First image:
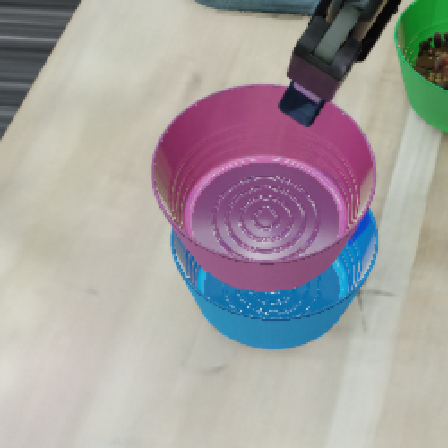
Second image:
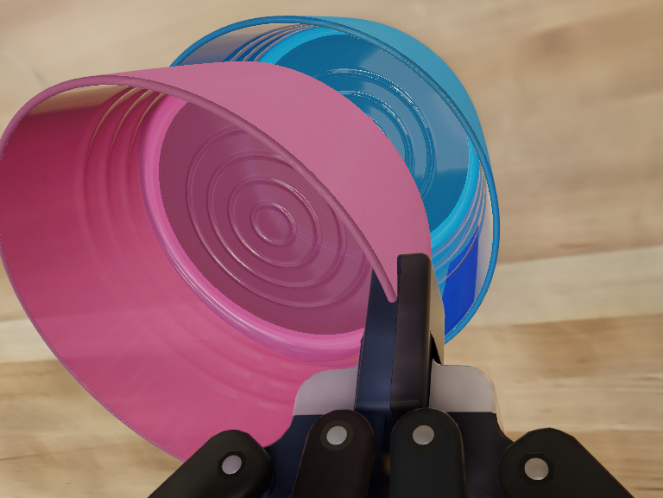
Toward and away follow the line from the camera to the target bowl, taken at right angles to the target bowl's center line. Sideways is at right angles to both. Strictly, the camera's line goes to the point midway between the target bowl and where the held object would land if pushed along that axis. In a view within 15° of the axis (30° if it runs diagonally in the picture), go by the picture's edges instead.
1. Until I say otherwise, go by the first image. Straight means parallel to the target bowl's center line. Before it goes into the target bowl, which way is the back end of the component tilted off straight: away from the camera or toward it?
The back end is tilted 6° toward the camera.
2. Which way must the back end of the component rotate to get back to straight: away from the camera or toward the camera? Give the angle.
Away from the camera, 6°
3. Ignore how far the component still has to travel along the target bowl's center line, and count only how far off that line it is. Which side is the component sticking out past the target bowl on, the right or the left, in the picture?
left
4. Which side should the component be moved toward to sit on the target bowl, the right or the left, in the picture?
right
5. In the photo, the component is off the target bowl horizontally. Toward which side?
The left side
